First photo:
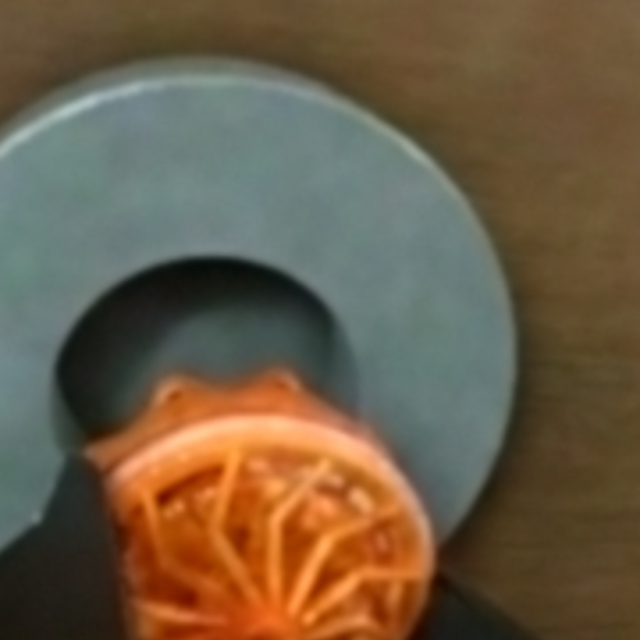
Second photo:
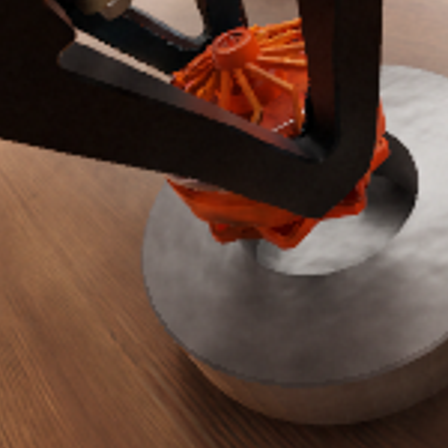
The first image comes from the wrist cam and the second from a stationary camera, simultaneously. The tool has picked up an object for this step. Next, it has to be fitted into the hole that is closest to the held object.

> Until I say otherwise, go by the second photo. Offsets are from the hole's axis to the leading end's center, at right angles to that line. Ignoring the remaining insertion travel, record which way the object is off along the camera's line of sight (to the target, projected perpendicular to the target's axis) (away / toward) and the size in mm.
Toward, 7 mm
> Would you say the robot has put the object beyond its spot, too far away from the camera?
No
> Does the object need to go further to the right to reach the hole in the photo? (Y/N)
Y
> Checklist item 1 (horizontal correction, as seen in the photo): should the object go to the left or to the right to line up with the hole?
Right
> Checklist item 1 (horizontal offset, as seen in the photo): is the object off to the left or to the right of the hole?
Left
